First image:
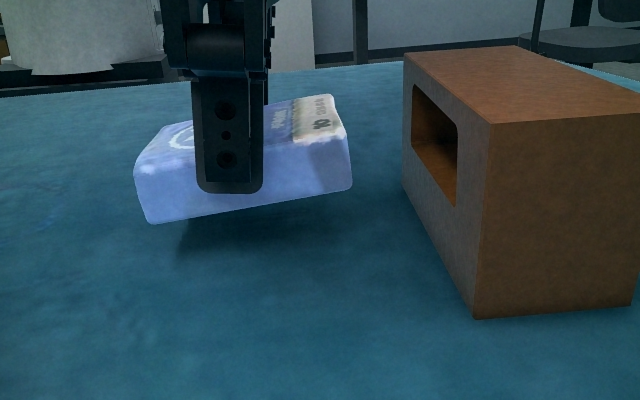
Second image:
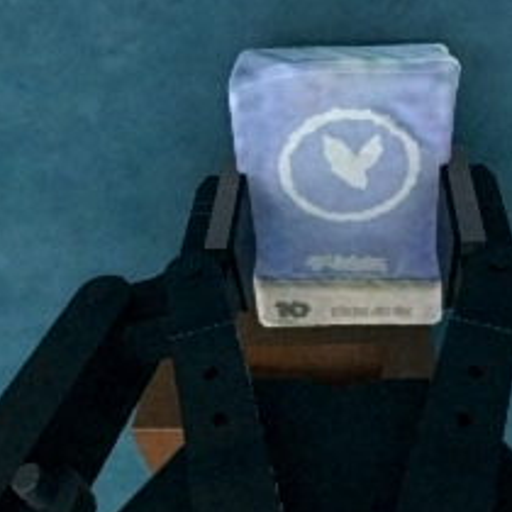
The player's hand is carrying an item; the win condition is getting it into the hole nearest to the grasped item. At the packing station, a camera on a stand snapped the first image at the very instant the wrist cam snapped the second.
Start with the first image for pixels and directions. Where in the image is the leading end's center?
[343, 135]
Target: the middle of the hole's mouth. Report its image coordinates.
[431, 137]
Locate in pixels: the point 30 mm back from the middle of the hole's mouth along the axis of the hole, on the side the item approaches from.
[346, 144]
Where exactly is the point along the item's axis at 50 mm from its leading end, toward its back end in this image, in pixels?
[217, 159]
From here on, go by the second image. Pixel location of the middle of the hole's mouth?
[295, 375]
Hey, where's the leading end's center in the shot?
[346, 307]
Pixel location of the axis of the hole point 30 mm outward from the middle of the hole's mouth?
[285, 312]
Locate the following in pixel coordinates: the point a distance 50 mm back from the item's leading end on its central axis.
[342, 154]
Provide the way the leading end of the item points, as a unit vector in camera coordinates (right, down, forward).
[0.07, 0.83, 0.55]
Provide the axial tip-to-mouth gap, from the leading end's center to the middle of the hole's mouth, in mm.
29.1 mm
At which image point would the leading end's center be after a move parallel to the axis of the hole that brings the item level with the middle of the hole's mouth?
[350, 367]
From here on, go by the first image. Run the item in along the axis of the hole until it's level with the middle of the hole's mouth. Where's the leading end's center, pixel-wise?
[418, 129]
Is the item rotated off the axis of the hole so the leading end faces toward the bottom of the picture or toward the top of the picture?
Up
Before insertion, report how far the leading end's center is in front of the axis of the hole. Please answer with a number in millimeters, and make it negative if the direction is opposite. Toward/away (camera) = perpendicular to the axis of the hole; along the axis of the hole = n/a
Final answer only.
-18.5
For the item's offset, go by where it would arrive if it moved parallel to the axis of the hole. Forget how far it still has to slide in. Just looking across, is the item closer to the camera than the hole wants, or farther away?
farther away
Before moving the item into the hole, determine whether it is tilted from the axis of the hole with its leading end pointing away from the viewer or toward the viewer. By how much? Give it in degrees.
Toward, 3°
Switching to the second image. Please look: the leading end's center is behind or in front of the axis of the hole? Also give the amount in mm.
Behind, 0.7 mm
